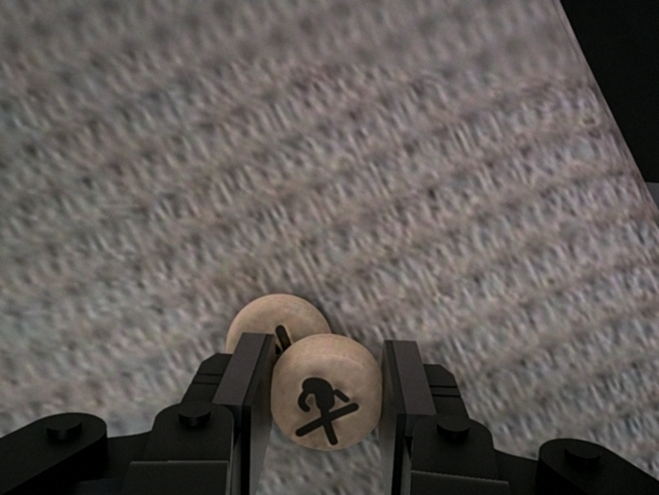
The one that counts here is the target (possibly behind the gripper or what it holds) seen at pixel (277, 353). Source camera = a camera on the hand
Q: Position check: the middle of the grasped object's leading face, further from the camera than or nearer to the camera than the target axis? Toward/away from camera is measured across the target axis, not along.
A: Further
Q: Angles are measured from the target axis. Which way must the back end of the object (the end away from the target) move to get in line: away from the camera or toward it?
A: Toward it
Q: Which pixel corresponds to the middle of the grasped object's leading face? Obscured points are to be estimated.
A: (327, 378)
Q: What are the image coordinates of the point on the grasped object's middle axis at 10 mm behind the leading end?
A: (325, 404)
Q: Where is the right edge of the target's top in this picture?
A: (328, 363)
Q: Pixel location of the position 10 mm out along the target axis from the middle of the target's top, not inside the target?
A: (273, 365)
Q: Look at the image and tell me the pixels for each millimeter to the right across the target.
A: 4.4
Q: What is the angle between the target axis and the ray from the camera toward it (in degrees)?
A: 16
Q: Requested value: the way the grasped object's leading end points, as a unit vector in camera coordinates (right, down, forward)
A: [0.03, -0.37, 0.93]
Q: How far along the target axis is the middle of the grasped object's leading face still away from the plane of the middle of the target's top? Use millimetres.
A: 5.1 mm
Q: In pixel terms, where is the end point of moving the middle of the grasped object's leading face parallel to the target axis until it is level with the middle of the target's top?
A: (328, 371)
